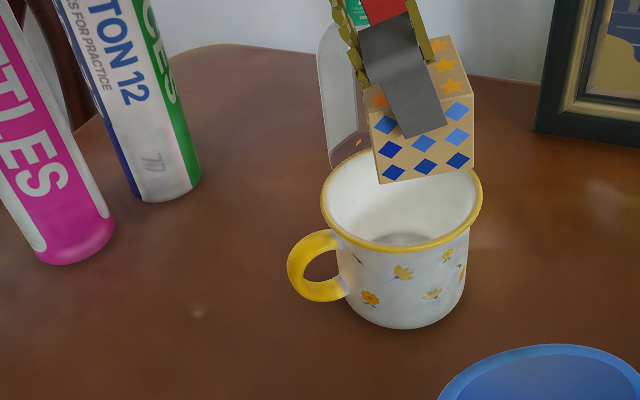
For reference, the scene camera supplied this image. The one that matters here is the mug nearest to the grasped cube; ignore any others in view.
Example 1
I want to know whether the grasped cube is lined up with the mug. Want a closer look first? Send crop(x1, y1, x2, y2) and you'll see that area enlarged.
crop(260, 0, 580, 320)
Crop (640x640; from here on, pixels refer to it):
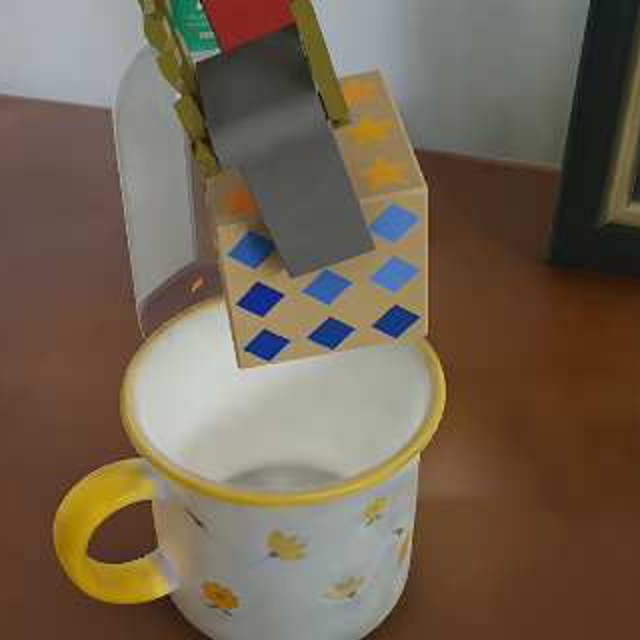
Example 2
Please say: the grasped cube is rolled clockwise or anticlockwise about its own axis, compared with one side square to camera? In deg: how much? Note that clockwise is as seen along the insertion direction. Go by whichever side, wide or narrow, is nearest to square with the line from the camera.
Anticlockwise, 6°
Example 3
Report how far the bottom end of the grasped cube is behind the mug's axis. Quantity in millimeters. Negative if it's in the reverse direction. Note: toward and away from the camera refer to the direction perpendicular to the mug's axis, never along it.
7
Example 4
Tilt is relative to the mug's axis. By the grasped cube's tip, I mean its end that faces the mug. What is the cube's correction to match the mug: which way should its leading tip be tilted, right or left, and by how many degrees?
Left, 4 degrees
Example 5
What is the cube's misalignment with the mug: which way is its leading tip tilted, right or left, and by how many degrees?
Right, 4 degrees
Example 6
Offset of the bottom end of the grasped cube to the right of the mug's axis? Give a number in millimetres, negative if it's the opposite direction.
12
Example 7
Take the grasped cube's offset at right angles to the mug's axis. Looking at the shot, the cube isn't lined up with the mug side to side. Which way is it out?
Right
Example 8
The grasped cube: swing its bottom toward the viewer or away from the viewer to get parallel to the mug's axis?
Toward
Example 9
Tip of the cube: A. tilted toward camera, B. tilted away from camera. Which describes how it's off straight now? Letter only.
B
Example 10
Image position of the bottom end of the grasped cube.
(315, 290)
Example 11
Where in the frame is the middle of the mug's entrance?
(279, 380)
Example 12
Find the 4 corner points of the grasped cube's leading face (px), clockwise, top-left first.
(215, 248), (386, 215), (428, 338), (238, 372)
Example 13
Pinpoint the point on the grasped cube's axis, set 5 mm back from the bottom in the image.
(314, 278)
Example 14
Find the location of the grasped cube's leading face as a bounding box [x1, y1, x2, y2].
[215, 215, 428, 372]
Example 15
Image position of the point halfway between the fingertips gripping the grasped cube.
(310, 183)
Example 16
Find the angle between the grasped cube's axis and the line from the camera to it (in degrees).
46°
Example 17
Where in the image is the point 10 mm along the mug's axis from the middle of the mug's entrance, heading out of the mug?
(279, 357)
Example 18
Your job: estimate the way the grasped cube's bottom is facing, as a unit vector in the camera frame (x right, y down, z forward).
[0.19, 0.65, 0.74]
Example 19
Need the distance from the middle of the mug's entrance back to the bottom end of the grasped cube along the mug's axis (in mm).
30 mm
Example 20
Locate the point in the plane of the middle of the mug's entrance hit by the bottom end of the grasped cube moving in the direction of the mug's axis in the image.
(316, 365)
